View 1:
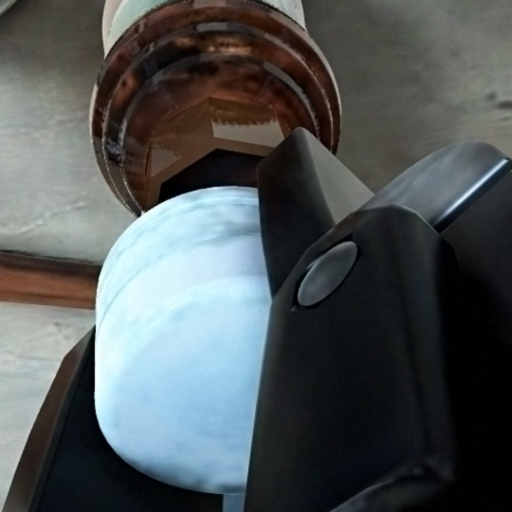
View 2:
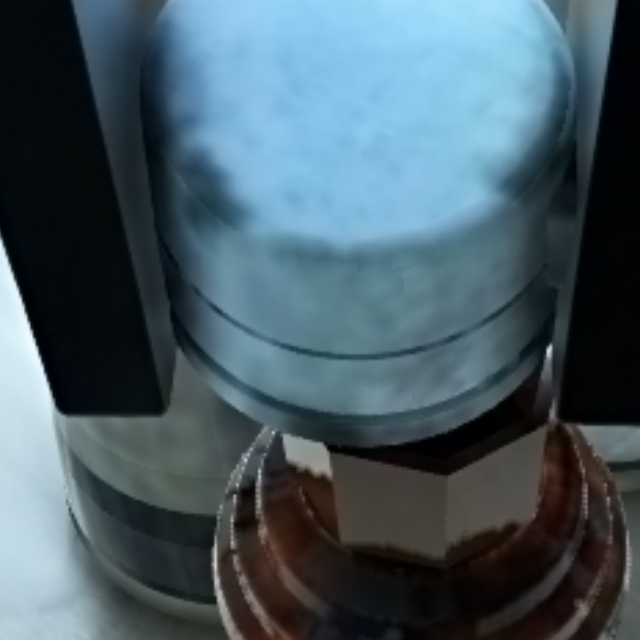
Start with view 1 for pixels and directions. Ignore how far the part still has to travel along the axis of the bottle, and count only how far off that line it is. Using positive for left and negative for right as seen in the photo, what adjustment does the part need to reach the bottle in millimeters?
-2.2 mm
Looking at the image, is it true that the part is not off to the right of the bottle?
Yes
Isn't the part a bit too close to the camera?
No
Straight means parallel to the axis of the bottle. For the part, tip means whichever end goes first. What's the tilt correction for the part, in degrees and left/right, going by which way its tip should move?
2° right
